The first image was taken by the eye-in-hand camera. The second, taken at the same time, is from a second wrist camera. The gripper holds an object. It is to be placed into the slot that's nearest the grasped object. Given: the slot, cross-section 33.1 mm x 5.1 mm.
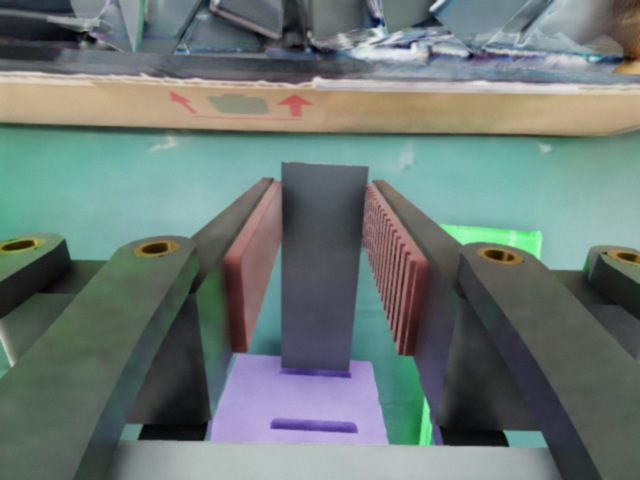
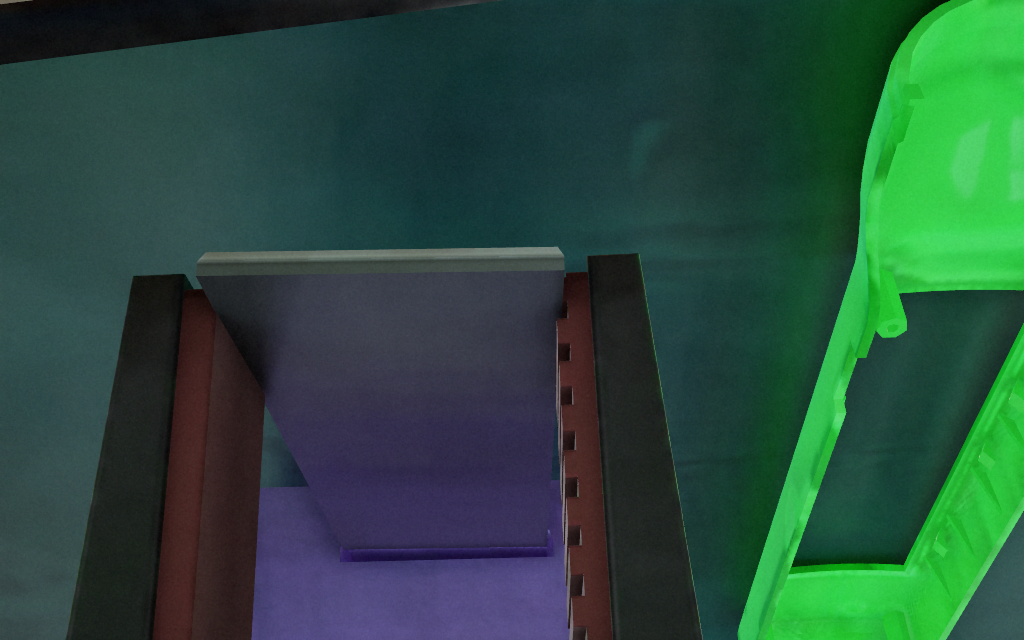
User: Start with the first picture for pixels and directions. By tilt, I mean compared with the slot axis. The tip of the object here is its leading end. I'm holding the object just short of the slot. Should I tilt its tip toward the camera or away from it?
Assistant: Toward the camera.
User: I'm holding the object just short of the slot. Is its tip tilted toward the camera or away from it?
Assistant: Away from the camera.
